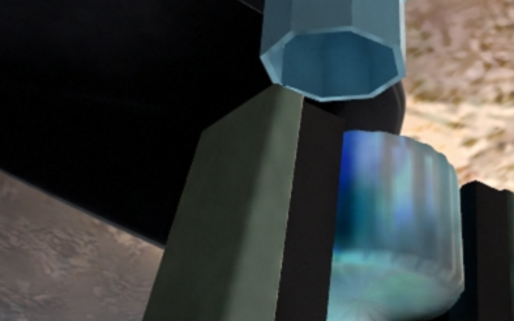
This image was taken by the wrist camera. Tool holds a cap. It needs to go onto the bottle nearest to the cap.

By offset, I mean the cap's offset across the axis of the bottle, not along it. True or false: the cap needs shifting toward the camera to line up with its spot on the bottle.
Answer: True
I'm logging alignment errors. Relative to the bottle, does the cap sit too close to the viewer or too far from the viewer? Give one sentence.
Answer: It sits too far from the viewer.
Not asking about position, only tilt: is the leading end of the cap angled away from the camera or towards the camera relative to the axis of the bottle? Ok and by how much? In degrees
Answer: 6° away
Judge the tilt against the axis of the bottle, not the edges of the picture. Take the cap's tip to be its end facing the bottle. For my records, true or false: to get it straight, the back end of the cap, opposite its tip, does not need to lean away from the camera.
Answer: False
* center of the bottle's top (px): (334, 66)
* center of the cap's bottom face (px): (361, 180)
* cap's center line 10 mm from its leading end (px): (360, 237)
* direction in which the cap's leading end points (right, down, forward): [0.02, -0.79, 0.61]
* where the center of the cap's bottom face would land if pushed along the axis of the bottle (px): (362, 71)
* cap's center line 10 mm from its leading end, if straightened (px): (361, 239)
